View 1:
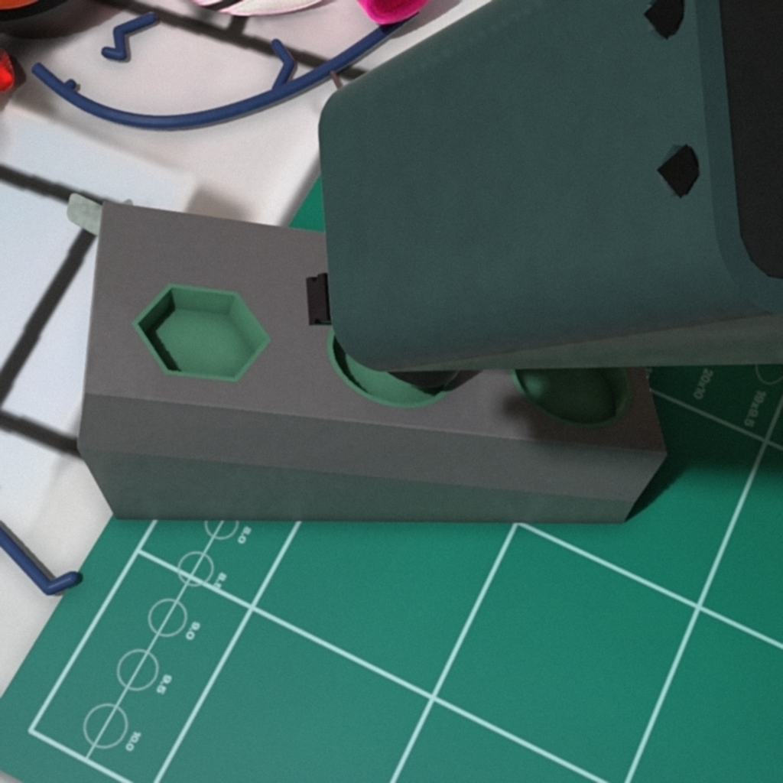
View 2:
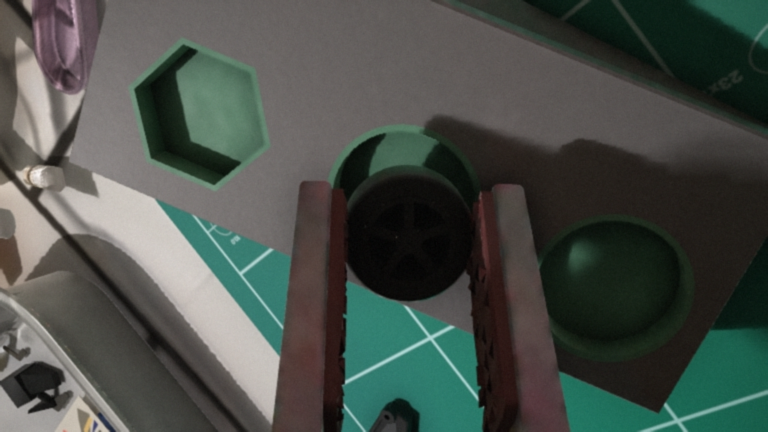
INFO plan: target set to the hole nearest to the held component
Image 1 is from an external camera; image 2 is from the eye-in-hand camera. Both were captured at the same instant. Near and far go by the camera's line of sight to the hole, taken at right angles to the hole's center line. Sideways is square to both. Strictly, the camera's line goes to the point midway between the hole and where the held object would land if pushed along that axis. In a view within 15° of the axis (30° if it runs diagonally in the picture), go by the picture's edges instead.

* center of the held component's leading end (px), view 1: (408, 350)
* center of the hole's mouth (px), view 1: (393, 354)
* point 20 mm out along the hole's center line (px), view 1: (416, 296)
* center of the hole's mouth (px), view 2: (402, 202)
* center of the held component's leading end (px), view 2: (405, 225)
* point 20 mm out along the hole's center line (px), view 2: (386, 234)
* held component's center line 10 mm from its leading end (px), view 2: (408, 239)
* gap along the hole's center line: 5 mm
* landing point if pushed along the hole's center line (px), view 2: (408, 218)
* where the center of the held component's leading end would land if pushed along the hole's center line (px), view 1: (403, 364)
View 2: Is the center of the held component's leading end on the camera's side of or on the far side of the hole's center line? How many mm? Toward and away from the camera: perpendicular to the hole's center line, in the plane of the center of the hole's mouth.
2 mm to the far side
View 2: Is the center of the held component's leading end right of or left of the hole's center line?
right
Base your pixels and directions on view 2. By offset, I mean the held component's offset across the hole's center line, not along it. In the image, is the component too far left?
No
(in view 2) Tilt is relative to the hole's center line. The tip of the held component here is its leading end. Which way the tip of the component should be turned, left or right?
It should be turned to the right.
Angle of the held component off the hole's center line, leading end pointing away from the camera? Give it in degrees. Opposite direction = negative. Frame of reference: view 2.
7
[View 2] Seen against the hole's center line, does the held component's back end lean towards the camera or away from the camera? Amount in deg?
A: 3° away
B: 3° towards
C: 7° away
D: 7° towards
D
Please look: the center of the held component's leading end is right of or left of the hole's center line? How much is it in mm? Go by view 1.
3 mm right
